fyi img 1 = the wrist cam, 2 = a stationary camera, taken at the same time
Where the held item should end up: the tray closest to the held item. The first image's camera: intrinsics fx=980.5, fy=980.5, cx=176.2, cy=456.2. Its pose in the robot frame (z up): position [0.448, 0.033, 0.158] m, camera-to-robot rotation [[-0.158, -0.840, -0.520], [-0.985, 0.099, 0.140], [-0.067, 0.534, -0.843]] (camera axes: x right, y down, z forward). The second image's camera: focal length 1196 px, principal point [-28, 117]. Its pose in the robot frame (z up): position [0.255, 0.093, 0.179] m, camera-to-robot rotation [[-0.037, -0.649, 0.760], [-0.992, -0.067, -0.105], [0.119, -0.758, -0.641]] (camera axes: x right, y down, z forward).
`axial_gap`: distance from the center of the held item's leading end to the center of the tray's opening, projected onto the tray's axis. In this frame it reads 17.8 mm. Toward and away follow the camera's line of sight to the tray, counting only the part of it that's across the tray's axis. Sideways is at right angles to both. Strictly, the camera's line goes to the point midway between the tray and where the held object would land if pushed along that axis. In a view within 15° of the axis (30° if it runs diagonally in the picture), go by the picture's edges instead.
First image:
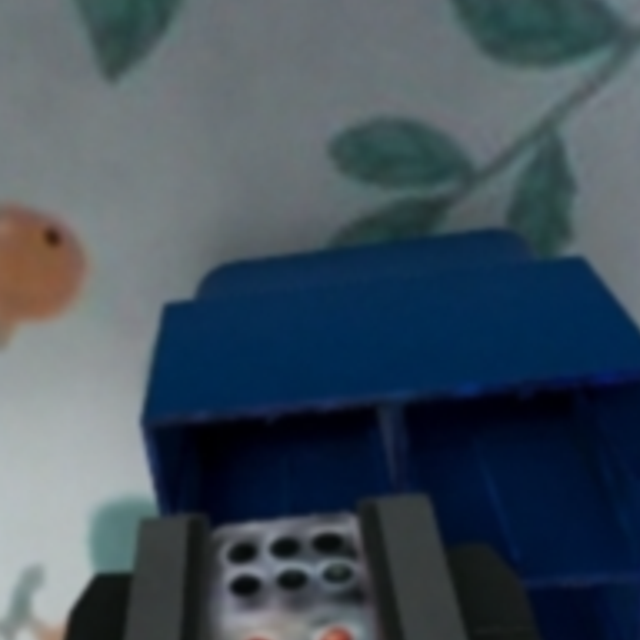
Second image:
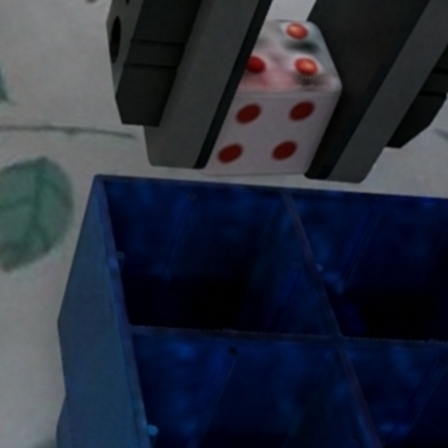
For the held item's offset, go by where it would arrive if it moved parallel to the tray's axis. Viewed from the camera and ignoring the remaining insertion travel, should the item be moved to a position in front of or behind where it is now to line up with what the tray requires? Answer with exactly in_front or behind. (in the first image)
behind

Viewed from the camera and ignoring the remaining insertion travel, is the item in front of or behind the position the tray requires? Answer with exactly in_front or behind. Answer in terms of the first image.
in_front

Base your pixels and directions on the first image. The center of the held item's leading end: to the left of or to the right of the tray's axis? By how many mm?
right, 0.3 mm

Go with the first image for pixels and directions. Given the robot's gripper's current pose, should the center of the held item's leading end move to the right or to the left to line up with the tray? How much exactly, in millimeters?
left, 0.3 mm

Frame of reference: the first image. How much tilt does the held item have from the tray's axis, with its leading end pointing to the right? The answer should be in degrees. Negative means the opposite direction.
0
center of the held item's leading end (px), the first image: [288, 574]
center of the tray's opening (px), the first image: [283, 513]
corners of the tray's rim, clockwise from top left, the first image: [152, 427], [393, 402], [403, 591], [188, 607]
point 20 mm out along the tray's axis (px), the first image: [287, 618]
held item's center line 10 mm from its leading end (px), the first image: [291, 637]
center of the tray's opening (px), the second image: [211, 253]
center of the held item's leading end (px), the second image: [241, 143]
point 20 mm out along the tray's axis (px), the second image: [248, 152]
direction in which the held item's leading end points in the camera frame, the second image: [-0.13, 0.75, 0.65]
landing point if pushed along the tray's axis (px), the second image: [209, 231]
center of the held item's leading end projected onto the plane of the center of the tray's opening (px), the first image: [284, 483]
